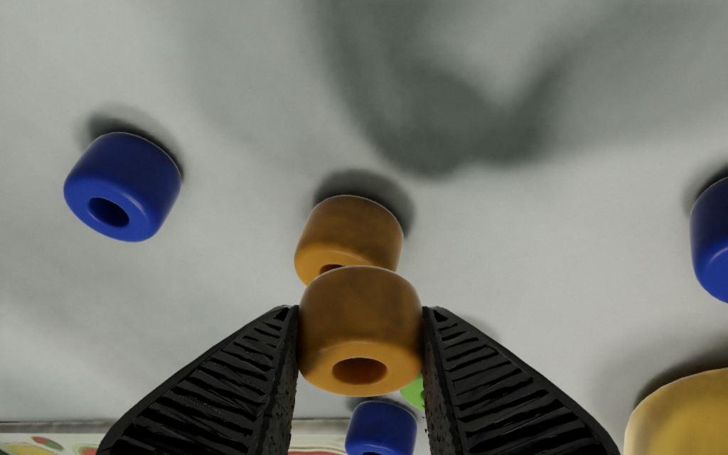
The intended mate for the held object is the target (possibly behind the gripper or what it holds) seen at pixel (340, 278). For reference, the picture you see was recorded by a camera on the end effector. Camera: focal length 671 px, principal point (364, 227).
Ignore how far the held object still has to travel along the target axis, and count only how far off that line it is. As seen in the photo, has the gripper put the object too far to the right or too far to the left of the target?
It has put it too far to the right.

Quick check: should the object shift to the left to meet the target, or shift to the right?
It should shift to the left.

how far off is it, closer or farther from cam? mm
closer, 18.5 mm

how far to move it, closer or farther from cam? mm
farther, 18.5 mm

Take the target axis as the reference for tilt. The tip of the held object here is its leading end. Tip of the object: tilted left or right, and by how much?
Left by 13°

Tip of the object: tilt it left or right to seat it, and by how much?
Right by 13°
